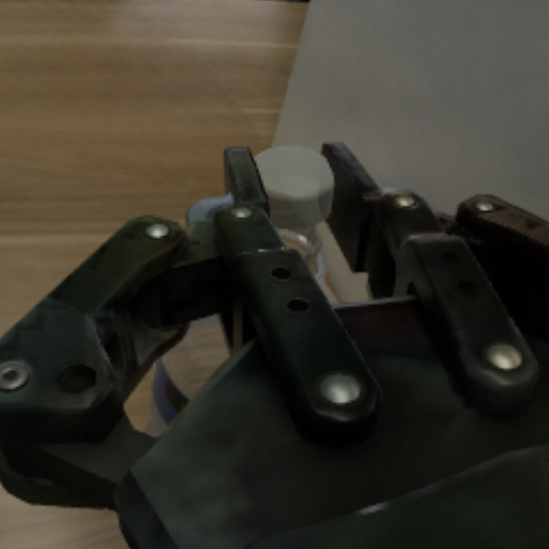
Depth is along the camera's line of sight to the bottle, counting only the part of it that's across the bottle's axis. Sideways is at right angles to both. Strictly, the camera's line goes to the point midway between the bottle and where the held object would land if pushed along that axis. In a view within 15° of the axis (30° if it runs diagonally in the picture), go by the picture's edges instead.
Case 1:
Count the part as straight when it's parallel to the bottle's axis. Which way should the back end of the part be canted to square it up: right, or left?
It should be canted right.

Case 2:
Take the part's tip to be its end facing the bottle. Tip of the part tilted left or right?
Right

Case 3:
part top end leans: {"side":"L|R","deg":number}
{"side":"L","deg":10}

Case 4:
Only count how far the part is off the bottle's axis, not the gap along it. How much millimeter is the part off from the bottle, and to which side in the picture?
3.8 mm to the left

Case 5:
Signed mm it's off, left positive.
3.8 mm
